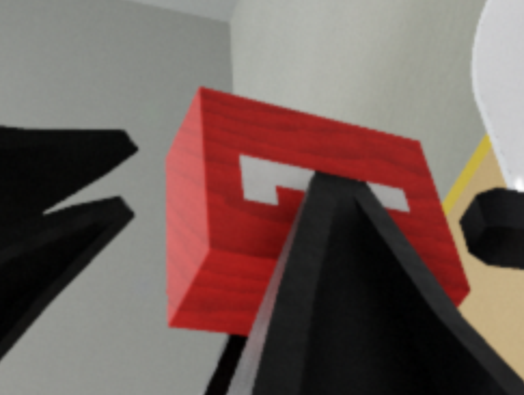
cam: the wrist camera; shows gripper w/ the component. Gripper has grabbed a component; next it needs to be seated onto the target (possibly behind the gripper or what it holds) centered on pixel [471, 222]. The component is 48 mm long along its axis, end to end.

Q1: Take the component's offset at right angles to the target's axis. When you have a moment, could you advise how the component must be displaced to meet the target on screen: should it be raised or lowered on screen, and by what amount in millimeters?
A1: Raised, 5.2 mm

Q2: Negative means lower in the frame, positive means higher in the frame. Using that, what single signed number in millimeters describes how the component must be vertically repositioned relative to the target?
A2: +5.2 mm

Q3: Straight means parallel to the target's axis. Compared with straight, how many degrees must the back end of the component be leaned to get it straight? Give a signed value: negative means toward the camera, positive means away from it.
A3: +4°

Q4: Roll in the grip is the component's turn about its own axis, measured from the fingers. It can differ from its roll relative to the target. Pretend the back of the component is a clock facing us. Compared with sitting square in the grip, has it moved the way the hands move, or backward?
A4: It has moved backward, 5°.

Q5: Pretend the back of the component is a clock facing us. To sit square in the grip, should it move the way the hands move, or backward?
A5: It should move the way the hands move, 5°.

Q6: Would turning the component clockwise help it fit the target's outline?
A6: Yes.

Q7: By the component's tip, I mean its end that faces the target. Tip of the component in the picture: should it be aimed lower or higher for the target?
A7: higher

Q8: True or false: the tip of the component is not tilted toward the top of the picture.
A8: True

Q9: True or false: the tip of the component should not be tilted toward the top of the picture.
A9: False

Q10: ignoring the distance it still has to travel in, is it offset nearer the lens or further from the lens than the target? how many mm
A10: nearer the lens, 2.1 mm
